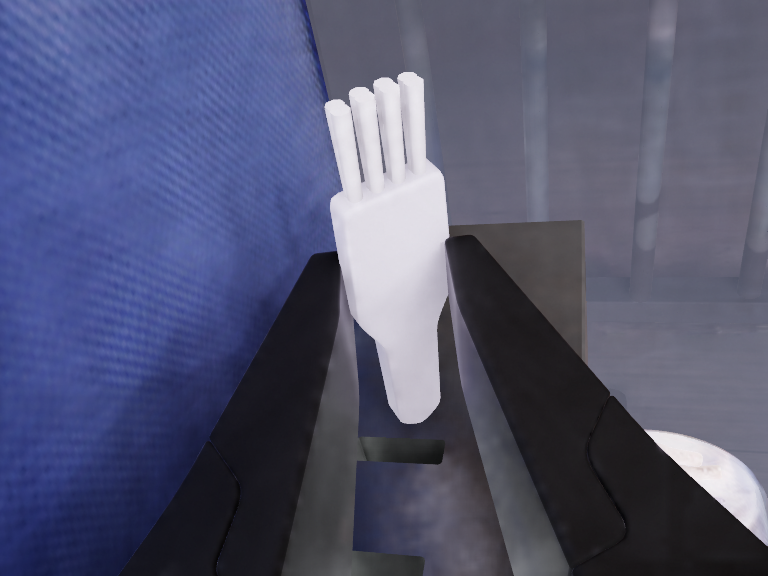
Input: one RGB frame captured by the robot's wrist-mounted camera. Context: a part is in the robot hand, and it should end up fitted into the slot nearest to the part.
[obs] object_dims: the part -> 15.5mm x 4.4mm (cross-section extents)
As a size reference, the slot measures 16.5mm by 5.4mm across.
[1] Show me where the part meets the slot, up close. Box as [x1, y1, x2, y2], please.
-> [260, 120, 640, 500]
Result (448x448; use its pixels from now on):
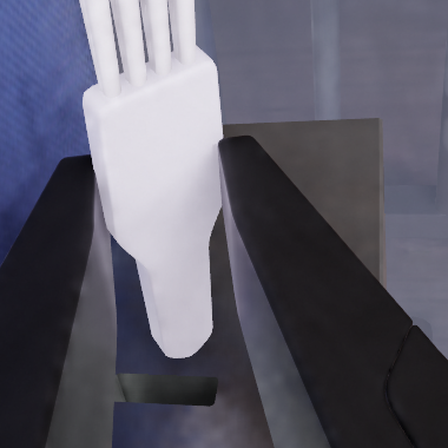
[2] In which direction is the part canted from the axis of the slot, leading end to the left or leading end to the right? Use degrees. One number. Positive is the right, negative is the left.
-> -4
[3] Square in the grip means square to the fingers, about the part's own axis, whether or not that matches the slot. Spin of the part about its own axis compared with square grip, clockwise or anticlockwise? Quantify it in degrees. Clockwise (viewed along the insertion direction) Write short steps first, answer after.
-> Across its leading end, its midline runs from (168, 355) to (199, 338)
Square in the fingers, that would run from (166, 348) to (202, 344)
So it's rolled about 26° anticlockwise
Answer: anticlockwise, 26 deg
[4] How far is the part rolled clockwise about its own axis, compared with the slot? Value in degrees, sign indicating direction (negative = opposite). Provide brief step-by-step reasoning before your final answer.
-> Across its leading end, its midline runs from (168, 355) to (199, 338)
Matched to the slot, that would run from (166, 345) to (201, 348)
So it's rolled about 40° anticlockwise
Answer: -40
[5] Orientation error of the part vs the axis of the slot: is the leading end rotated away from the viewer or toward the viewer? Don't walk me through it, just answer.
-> away
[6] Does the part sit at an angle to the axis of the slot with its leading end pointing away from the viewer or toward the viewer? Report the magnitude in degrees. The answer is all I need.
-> away, 7 deg
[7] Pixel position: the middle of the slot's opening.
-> (163, 389)
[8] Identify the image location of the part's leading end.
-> (184, 346)
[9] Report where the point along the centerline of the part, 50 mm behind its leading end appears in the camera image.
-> (147, 70)
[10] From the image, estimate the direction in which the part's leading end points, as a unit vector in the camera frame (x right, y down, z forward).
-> [0.11, 0.70, 0.71]
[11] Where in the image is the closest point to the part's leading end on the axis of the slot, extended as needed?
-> (152, 350)
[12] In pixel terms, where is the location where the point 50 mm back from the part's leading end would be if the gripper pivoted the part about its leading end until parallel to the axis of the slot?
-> (109, 46)
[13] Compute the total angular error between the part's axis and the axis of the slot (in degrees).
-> 8 deg
